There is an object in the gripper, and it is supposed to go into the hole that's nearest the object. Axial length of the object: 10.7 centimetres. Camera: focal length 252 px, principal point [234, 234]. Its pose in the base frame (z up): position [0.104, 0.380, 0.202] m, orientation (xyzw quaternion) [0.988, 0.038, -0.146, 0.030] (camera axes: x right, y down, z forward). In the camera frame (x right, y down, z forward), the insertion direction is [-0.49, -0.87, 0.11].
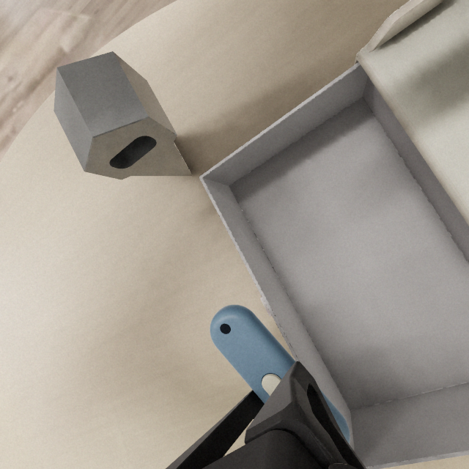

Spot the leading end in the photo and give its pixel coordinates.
[218, 311]
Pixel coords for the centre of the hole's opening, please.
[133, 153]
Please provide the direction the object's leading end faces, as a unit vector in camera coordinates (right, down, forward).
[-0.66, -0.75, 0.03]
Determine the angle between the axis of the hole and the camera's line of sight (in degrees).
59
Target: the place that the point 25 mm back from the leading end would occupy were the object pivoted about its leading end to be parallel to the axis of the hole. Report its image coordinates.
[239, 349]
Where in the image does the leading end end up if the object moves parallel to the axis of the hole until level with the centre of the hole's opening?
[128, 142]
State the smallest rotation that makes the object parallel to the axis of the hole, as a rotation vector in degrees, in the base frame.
[-6, -4, -10]
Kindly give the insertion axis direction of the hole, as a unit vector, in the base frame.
[-0.57, 0.82, 0.00]
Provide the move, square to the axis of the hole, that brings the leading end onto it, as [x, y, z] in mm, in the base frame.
[-5.6, -3.9, -11.7]
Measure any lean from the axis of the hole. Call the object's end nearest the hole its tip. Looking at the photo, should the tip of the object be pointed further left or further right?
It should be pointed further right.
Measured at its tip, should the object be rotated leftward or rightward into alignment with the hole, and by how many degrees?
Rightward, 12°
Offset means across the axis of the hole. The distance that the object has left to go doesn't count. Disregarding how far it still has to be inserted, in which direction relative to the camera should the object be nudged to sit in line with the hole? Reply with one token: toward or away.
away
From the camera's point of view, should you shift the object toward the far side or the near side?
The far side
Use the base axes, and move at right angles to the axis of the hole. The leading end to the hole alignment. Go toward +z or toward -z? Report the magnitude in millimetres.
11.7 mm -z
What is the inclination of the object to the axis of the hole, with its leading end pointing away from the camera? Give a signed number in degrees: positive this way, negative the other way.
-2
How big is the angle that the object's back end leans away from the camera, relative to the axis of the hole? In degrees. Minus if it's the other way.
2
